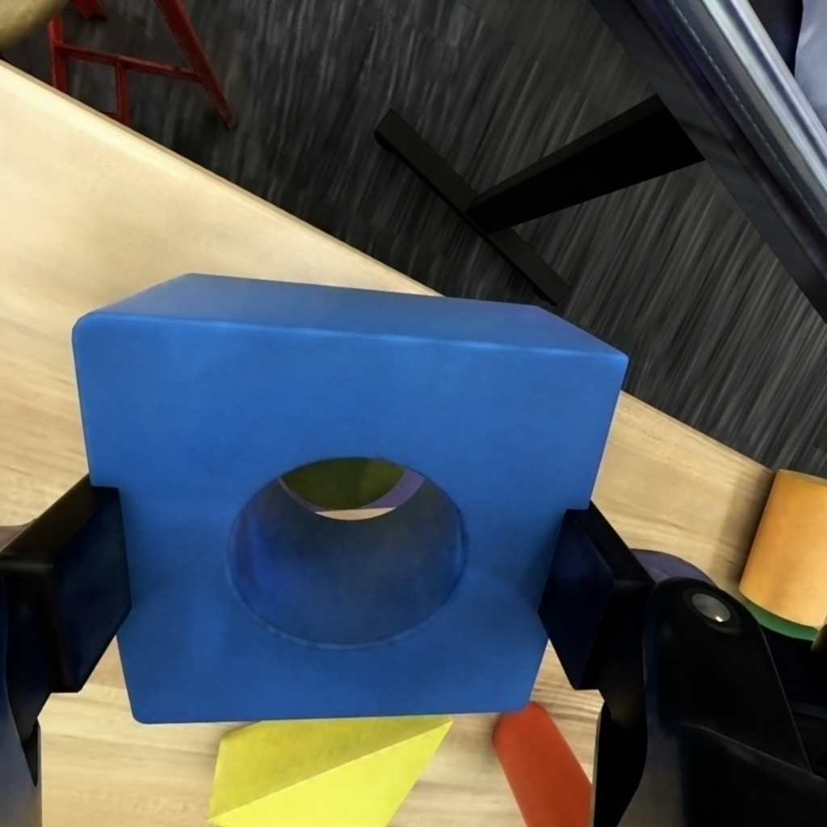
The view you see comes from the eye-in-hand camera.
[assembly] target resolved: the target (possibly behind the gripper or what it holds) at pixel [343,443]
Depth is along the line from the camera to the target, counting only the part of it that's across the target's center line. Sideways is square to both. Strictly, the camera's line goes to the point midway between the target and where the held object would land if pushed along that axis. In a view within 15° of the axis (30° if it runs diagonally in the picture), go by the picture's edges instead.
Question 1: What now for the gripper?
Swing the grasped block's tail end 12 degrees to the right and 6 degrees toward the viewer, pivoting on its leading end. Move the grasped block 1.6 mm to the left and 1.5 mm away from the viewer. Then slide it straight on.

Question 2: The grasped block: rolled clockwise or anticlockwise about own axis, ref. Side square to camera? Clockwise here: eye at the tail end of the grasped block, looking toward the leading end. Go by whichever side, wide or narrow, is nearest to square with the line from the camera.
Clockwise
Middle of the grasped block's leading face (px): (354, 452)
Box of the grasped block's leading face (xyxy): [169, 269, 541, 579]
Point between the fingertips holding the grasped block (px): (356, 468)
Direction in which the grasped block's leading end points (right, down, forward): [-0.11, -0.39, 0.91]
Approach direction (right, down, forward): [-0.26, -0.22, 0.94]
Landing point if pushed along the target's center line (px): (346, 436)
